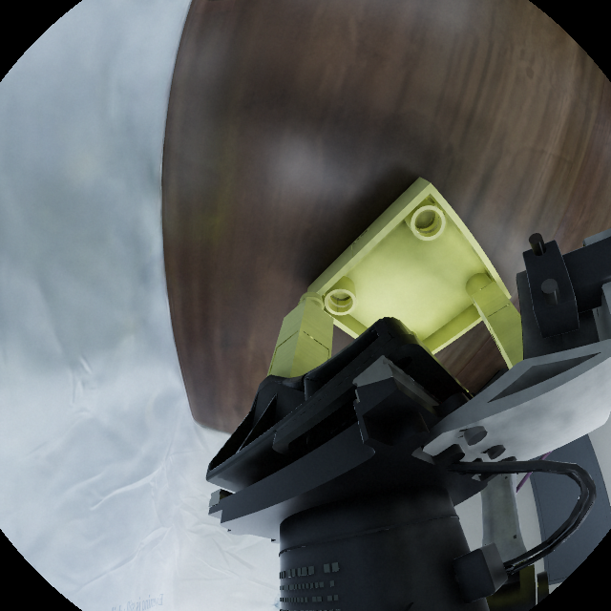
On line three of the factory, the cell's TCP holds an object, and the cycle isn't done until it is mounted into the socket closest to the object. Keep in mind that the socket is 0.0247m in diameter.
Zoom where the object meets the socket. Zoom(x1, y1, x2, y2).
zoom(230, 240, 390, 400)
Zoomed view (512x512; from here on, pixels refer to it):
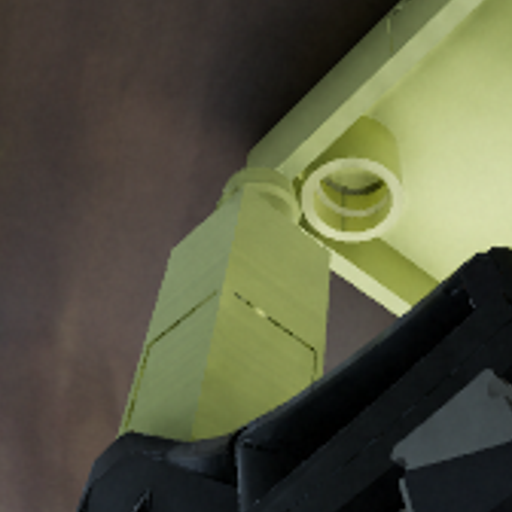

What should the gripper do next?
Move the object 27.3 mm to the right and 11.3 mm further from the camera. Then slide it straight in.

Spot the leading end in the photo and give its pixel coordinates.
(260, 194)

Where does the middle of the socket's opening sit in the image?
(352, 201)

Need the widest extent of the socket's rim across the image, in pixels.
81 px

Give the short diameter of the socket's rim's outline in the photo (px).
65 px

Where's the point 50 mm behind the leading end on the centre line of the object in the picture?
(237, 316)

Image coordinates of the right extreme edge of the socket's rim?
(392, 204)

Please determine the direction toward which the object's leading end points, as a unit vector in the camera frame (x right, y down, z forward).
[0.13, -0.59, 0.80]

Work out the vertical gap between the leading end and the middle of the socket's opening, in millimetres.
15.6 mm

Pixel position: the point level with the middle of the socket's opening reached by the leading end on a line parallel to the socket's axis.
(264, 164)
